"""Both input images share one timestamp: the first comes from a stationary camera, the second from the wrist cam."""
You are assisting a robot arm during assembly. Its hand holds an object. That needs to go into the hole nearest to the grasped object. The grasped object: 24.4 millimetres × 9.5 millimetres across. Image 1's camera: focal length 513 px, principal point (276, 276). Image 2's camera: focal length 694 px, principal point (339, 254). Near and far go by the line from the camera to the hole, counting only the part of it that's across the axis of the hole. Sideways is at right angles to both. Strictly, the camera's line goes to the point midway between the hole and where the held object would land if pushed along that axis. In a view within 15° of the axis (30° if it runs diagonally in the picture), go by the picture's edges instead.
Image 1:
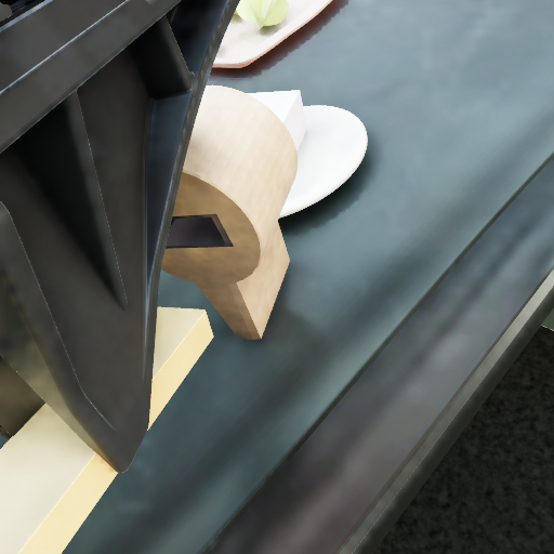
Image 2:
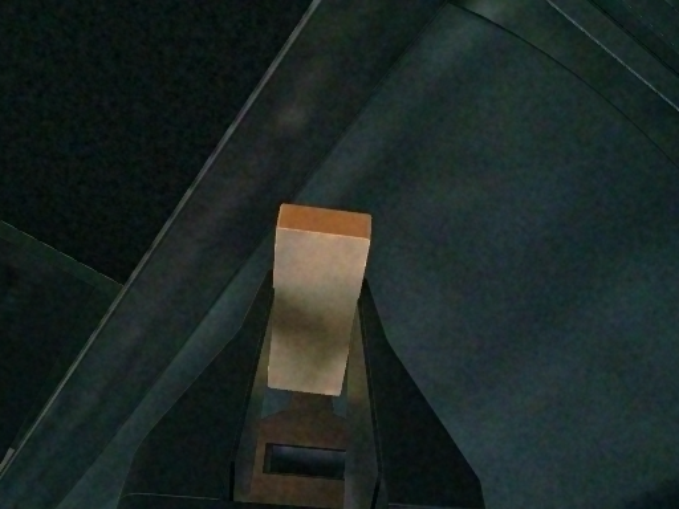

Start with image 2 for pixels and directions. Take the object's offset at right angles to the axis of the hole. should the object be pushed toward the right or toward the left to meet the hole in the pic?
toward the right
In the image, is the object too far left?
Yes
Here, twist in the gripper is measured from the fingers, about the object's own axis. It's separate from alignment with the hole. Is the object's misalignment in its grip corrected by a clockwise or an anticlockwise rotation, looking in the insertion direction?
Anticlockwise
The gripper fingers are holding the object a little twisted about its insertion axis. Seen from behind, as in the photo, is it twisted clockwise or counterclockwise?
Clockwise
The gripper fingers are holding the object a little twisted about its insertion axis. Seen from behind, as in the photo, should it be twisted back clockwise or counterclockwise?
Counterclockwise
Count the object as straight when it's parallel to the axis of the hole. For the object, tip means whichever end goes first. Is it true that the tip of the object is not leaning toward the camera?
Yes
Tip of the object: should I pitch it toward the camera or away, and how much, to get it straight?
Toward, 16°
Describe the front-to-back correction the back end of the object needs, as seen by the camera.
Leaning away from the camera
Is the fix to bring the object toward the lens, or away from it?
Toward the lens, 9.8 mm.
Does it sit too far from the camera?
Yes.
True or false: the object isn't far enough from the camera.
False
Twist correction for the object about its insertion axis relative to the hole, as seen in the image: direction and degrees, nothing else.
counterclockwise 2°
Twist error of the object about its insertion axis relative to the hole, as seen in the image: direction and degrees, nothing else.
clockwise 2°
